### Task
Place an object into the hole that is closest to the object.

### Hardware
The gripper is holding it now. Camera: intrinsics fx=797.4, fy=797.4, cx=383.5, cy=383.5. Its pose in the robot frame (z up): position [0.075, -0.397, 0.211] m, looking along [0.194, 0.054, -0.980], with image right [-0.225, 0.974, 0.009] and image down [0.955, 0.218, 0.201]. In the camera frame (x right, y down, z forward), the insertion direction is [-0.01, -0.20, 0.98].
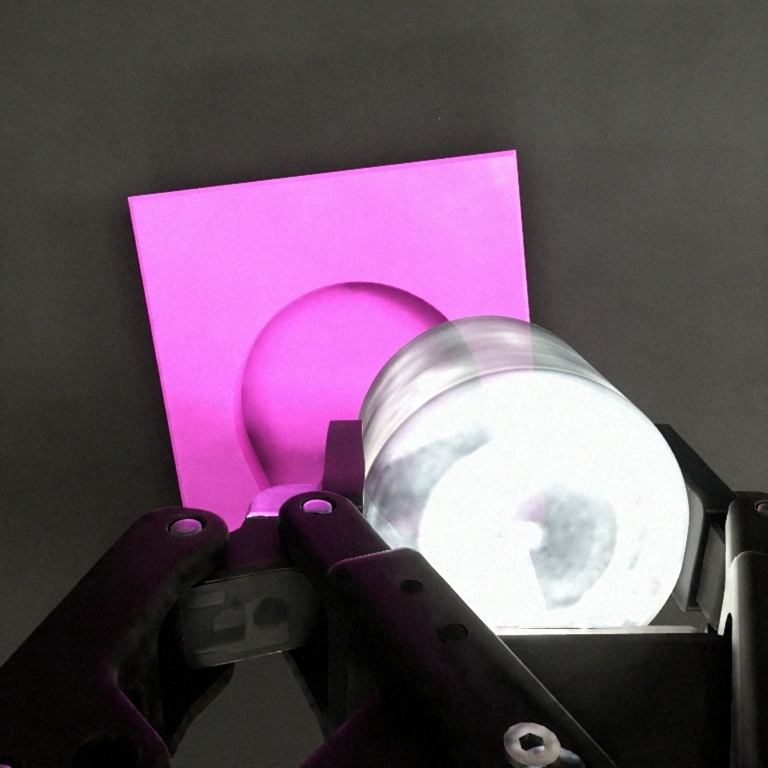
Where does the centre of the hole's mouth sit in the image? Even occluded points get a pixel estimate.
[352, 415]

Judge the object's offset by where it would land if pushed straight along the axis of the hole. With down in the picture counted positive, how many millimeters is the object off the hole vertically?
4.9 mm

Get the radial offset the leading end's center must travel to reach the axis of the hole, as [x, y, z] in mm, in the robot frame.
[1.7, -29.2, 0.0]

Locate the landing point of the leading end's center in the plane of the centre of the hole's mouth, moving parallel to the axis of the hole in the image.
[469, 434]

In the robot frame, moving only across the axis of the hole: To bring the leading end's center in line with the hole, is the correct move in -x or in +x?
+x

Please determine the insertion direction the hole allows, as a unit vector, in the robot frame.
[0.00, 0.00, -1.00]

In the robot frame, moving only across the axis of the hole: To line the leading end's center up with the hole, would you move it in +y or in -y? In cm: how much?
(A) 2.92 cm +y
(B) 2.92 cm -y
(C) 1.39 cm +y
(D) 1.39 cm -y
B

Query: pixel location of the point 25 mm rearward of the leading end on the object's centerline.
[492, 490]

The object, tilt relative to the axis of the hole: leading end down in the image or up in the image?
up

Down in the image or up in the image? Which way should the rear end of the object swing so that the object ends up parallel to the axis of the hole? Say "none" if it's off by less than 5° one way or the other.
none

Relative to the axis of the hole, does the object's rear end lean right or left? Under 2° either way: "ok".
ok

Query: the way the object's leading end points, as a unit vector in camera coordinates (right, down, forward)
[-0.03, -0.26, 0.96]

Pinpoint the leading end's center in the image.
[475, 448]
